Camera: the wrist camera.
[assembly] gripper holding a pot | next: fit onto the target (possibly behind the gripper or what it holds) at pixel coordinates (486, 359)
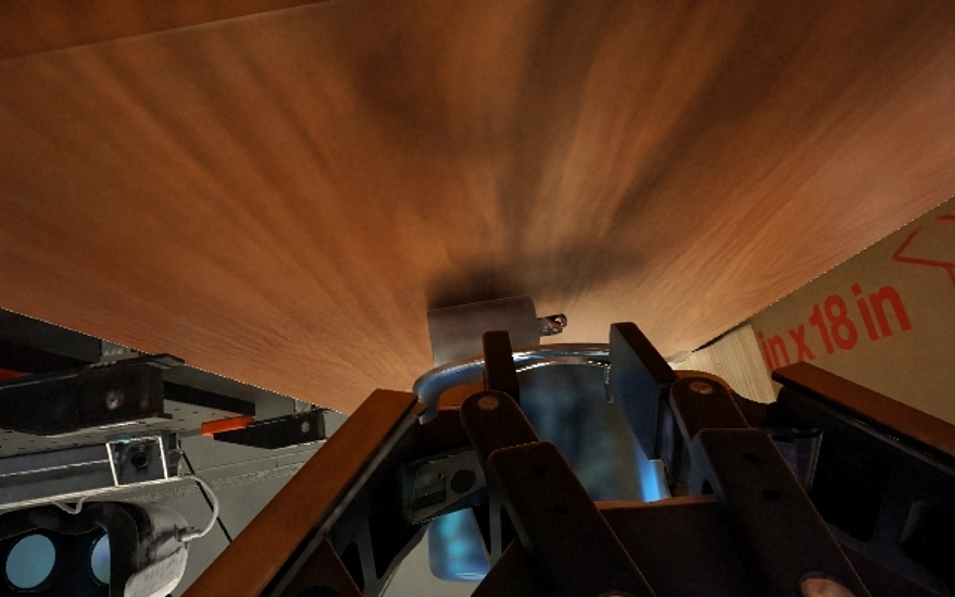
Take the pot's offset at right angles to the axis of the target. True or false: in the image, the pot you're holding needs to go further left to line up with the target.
True
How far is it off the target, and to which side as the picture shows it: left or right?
18.2 mm to the right
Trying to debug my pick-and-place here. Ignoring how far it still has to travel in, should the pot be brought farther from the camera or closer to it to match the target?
Farther
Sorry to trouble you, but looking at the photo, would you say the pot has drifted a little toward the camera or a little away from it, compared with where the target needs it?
toward
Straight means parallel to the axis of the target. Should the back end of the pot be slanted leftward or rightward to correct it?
It should be slanted rightward.
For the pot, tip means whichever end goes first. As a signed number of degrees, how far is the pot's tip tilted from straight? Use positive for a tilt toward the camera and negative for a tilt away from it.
-6°
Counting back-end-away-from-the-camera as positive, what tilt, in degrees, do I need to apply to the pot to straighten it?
6 degrees
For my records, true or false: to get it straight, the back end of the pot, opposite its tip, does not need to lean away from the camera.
False
